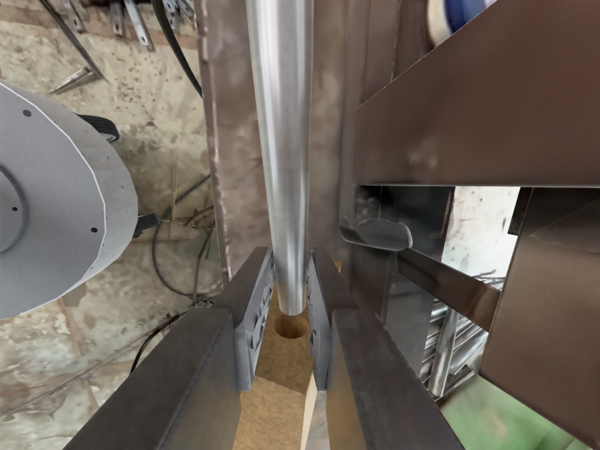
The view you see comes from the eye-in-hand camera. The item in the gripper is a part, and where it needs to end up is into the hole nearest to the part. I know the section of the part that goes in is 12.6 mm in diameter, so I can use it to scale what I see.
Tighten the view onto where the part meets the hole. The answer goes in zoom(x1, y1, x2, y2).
zoom(180, 190, 390, 400)
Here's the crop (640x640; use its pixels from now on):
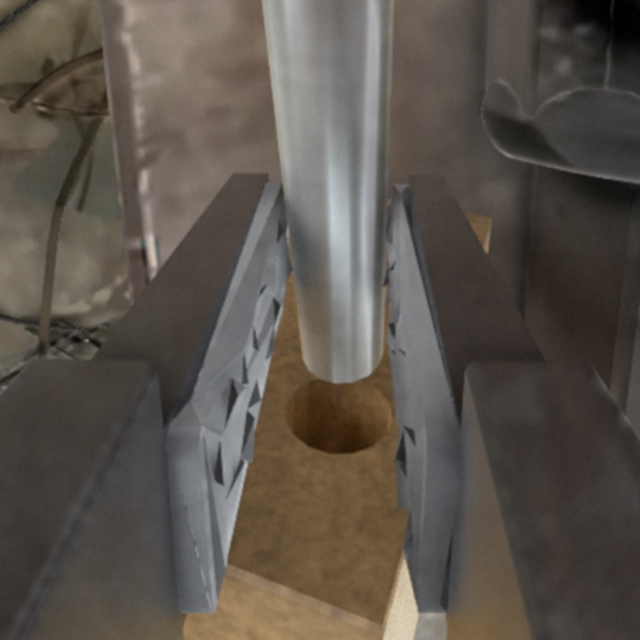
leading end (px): [343, 357]
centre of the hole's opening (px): [338, 411]
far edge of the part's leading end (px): [344, 327]
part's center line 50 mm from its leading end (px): [328, 3]
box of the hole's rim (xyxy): [285, 376, 392, 453]
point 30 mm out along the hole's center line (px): [353, 216]
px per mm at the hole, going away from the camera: 5.1
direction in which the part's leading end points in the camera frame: [0.02, 0.92, 0.40]
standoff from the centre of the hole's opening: 9.1 mm
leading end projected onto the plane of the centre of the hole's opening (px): [339, 413]
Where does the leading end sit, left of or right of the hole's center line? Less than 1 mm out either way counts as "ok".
ok
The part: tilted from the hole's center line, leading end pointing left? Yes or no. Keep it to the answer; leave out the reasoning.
no
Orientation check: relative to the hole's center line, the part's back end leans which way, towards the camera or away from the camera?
towards
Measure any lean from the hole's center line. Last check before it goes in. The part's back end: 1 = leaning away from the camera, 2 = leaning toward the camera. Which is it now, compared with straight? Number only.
2
